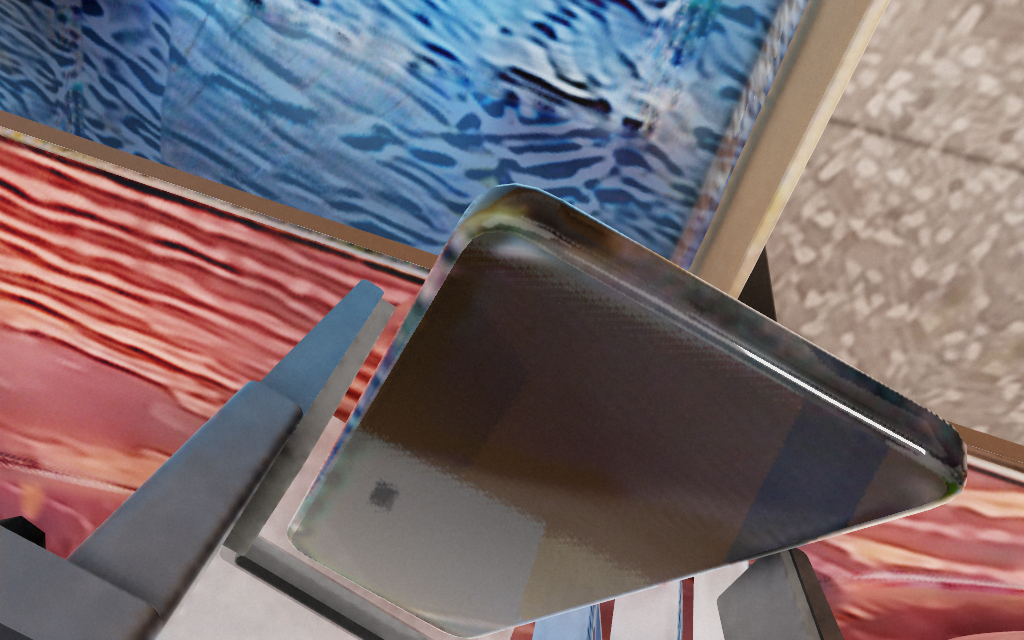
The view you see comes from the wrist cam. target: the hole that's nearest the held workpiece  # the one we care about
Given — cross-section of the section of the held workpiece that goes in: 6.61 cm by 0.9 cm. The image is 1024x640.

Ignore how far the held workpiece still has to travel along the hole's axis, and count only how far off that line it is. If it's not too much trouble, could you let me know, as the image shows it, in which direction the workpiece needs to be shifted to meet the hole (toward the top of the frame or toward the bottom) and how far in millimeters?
Toward the bottom of the frame, 1 mm
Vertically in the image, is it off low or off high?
High
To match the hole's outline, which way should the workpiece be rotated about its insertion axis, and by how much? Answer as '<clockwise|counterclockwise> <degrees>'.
clockwise 2.6
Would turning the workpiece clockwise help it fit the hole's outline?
Yes.
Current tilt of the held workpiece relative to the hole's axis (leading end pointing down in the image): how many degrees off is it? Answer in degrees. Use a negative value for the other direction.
-4.0
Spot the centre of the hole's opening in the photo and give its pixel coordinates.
[333, 602]
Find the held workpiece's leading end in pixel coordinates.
[378, 581]
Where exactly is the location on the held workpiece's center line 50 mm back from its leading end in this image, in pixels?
[438, 538]
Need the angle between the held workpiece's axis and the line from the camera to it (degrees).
20.7 degrees
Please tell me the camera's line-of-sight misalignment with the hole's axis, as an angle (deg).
20.4 degrees
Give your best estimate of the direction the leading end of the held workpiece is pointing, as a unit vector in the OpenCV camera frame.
[-0.43, 0.47, 0.77]
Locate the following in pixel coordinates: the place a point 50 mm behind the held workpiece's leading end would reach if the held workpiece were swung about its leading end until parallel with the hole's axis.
[438, 525]
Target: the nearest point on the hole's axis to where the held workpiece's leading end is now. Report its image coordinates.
[353, 582]
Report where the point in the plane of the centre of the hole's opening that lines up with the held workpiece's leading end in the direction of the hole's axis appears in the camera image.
[358, 601]
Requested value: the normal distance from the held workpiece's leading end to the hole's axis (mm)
8 mm
